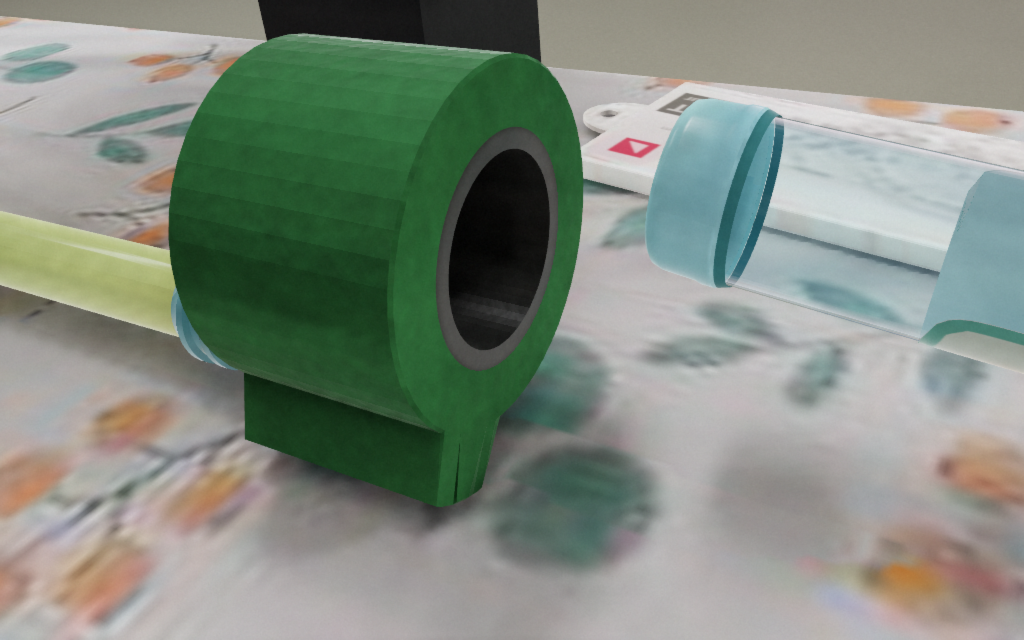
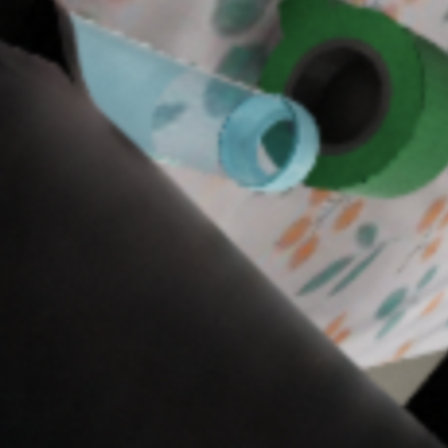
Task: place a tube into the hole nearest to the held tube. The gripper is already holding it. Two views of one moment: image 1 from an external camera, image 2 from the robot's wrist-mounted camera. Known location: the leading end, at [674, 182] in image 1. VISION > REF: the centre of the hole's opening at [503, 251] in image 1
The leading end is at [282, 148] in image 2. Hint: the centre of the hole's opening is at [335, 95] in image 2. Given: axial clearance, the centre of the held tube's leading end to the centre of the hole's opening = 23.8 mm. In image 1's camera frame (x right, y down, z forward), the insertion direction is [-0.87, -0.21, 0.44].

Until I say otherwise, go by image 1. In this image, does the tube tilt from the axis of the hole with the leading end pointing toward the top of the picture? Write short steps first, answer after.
Leading end at [674, 182]
50 mm back along its center line: [972, 258]
If it were straight, that would be at [981, 228]
The difference has a component of 30.7 px toward the bottom of the picture
At about 6.47 px/mm, that's 30.7 / 6.47 = 4.7 mm
Its back end leans asin(4.7 / 50) = 5° that way, so its leading end points toward the top of the picture
Answer: Yes
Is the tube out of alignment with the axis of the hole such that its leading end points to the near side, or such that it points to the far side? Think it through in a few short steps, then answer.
If it were straight, the tube would be seen about 72° from end-on
It's seen about 76° from end-on
Its back end leans 76 - 72 = 4° to the far side, so its leading end points to the near side
Answer: Near side
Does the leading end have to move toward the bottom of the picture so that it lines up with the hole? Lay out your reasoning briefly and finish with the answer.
Leading end at [674, 182], hole at [503, 251]
Gap along the axis ≈ 23.8 mm
Pushed straight in, it lands at [555, 164]
Its miss has a component of 94.0 px toward the top of the picture
Scale that way ≈ 5.49 px/mm
Offset = 94.0 / 5.49 = 17.1 mm
Answer: Yes
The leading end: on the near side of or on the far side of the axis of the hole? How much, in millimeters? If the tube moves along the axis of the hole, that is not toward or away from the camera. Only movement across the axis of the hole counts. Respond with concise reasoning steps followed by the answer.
Image 1: leading end at [674, 182], hole at [503, 251]
Image 2: leading end at [282, 148], hole at [335, 95]
Let g be the gap along the axis, d the offset away from image 1's camera, and s the offset downward in image 1
s ≈ -17.1 mm
In image 1 it looks 27.5 mm out along the axis: 0.89 g + 0.46 d + 0.03 s = 27.5
In image 2 it looks 22.6 mm across the axis (down is positive): 0.73 d - 0.68 s = 22.6
Solving: g = 23.7 mm, d = 15.0 mm
Answer: Far side, 15.0 mm
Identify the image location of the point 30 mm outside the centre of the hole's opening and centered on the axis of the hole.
[663, 283]
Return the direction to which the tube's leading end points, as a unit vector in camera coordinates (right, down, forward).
[-0.88, -0.30, 0.37]
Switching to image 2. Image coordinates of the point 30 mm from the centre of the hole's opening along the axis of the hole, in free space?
[293, 80]
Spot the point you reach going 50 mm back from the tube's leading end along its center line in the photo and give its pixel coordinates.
[181, 114]
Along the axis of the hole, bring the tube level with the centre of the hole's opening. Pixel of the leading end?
[316, 156]
